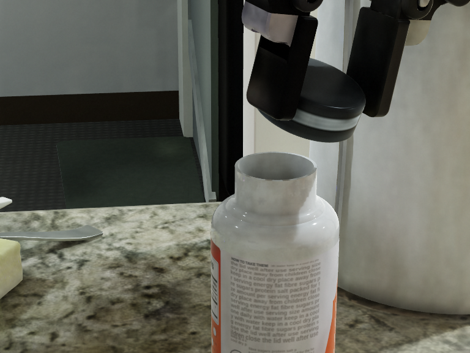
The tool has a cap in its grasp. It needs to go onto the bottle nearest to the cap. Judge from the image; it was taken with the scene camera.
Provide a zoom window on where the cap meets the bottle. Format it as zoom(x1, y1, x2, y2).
zoom(200, 20, 410, 230)
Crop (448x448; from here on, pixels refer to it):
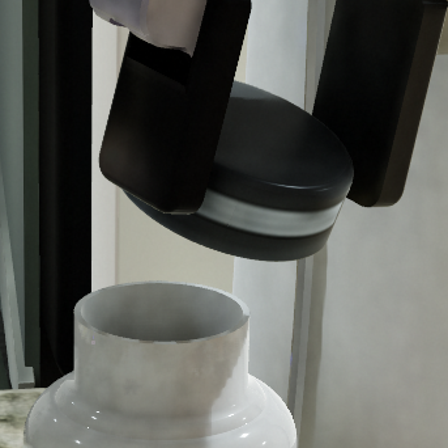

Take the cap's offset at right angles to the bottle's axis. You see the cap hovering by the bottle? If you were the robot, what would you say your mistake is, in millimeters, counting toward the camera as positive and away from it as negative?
+3 mm

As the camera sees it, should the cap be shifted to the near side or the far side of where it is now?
the far side

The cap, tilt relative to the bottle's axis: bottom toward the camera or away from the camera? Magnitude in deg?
Away, 9°
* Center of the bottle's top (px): (161, 311)
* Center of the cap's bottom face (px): (220, 198)
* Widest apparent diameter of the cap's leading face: 230 px
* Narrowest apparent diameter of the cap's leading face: 101 px
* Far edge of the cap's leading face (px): (225, 148)
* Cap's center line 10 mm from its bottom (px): (239, 149)
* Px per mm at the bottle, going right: 5.6
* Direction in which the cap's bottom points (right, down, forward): [-0.30, 0.81, 0.50]
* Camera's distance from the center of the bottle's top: 42.2 cm
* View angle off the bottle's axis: 69°
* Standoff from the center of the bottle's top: 23 mm
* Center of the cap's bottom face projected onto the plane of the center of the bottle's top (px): (217, 318)
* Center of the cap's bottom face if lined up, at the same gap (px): (163, 191)
